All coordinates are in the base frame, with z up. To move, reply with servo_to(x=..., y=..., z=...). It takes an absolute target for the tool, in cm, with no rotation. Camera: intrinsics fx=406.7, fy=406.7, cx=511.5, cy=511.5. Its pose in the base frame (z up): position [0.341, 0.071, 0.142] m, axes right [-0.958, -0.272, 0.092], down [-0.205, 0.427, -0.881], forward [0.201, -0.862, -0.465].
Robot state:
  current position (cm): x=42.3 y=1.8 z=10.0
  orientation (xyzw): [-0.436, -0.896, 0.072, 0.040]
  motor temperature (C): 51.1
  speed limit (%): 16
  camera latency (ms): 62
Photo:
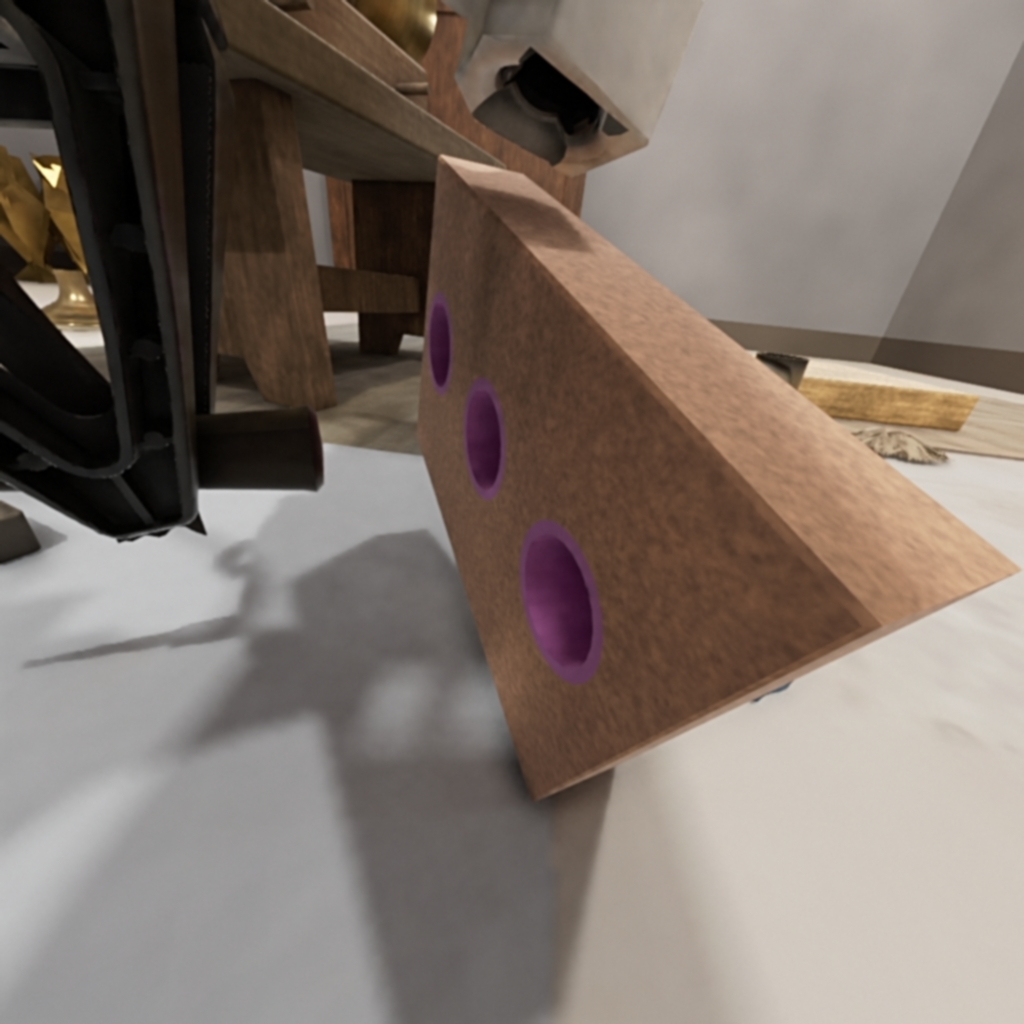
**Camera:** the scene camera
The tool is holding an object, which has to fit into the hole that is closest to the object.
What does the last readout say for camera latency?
62 ms
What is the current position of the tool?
x=42.3 y=1.8 z=10.0
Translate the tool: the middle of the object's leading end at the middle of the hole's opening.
servo_to(x=39.3, y=-0.1, z=10.2)
